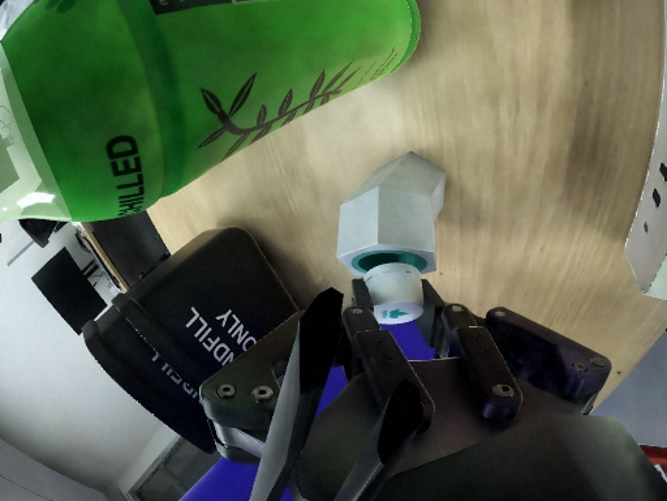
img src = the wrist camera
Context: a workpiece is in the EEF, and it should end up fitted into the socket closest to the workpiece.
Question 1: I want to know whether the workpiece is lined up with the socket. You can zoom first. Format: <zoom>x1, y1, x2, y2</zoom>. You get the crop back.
<zoom>330, 210, 470, 350</zoom>
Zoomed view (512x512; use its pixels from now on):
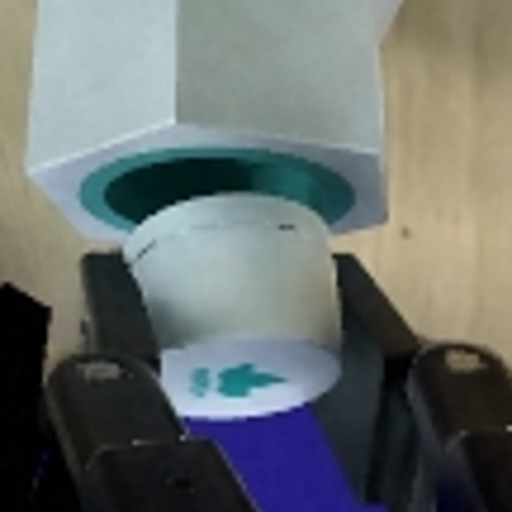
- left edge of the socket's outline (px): (103, 199)
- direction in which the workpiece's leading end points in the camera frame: [0.02, -0.83, 0.55]
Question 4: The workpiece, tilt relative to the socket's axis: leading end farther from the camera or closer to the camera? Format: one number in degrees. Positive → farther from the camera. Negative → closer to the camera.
+10.6
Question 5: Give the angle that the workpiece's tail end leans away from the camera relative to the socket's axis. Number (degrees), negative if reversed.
-10.6
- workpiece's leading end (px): (227, 246)
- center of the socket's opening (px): (216, 200)
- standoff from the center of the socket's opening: 8.0 mm
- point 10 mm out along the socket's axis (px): (214, 266)
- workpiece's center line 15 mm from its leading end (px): (234, 343)
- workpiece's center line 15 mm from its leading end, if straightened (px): (224, 349)
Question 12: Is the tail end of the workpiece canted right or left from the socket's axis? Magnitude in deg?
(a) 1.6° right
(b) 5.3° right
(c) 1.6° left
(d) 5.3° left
b
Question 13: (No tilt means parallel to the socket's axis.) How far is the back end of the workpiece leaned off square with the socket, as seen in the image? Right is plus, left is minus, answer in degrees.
5.3°
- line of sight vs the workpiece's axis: 61.7°
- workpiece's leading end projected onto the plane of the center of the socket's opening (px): (227, 194)
